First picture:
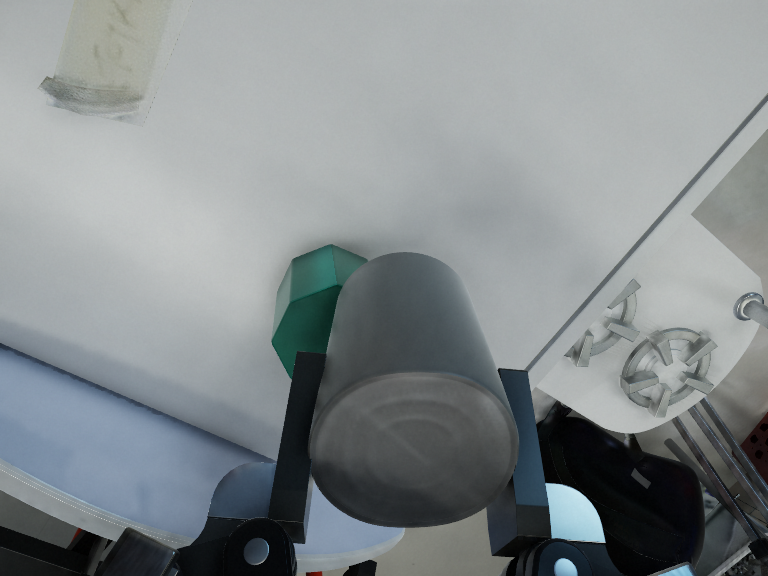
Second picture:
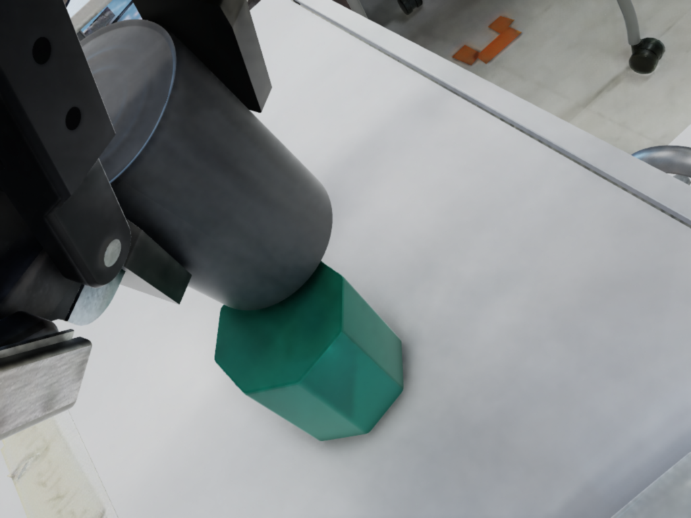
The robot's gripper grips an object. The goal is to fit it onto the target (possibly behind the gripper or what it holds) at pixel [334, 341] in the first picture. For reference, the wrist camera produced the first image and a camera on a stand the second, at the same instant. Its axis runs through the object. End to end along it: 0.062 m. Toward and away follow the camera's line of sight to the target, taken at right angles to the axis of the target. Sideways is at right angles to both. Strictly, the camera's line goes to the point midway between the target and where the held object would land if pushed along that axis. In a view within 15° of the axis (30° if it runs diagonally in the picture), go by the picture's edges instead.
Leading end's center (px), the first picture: [403, 313]
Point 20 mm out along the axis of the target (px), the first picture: [338, 375]
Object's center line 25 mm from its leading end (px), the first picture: [406, 358]
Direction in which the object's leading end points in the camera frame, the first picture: [0.00, -0.43, 0.90]
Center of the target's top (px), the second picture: [276, 318]
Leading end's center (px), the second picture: [265, 237]
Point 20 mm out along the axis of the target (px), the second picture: [231, 281]
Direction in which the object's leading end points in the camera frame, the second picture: [0.45, 0.37, 0.81]
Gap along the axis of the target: 4.1 mm
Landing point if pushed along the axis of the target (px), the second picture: [273, 244]
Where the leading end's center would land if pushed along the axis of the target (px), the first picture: [401, 308]
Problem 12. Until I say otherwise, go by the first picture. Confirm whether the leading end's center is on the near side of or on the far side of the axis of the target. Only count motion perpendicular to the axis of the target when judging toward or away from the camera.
Near side
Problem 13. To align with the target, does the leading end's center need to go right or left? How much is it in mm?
23.6 mm left
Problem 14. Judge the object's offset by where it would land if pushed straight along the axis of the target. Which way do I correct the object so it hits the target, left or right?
left
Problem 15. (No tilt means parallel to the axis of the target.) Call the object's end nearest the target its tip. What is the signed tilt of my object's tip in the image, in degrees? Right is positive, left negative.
9°
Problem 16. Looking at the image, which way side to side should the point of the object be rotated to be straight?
Left
